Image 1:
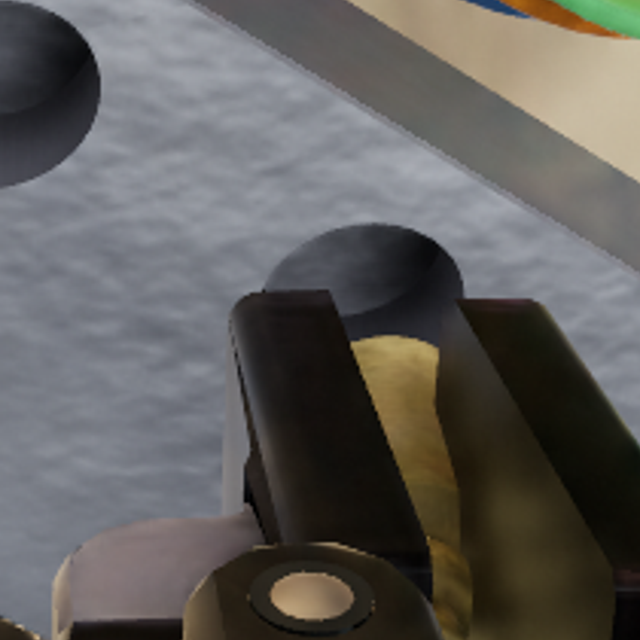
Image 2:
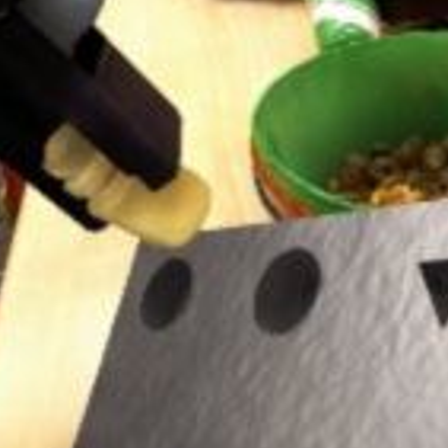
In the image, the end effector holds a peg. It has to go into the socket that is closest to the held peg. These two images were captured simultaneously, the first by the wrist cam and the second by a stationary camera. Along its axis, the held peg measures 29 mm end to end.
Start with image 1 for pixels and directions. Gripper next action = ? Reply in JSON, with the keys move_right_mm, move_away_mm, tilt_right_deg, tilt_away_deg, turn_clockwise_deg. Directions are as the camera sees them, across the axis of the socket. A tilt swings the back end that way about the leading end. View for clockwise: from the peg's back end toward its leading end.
{"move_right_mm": 0.0, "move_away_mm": 8.6, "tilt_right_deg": 3, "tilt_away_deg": 1, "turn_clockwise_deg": 0}
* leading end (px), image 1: (376, 404)
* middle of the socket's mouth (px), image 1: (359, 311)
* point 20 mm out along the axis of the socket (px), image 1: (389, 479)
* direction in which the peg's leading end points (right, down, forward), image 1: [0.07, -0.47, 0.88]
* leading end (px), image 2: (189, 214)
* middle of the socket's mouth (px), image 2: (285, 291)
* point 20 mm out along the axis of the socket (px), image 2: (212, 248)
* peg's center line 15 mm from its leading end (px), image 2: (123, 179)
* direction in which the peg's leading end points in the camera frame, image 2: [0.79, 0.44, 0.43]
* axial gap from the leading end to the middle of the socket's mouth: 22.1 mm
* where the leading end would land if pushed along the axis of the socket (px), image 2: (269, 262)
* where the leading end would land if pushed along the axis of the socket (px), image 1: (344, 223)
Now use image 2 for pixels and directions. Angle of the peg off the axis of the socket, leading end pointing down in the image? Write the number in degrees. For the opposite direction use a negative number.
-3
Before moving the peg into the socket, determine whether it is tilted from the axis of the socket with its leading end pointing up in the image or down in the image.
up
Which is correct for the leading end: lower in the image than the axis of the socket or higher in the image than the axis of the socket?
higher
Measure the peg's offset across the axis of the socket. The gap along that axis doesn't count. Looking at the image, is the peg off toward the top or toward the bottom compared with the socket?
It's off toward the top of the image.
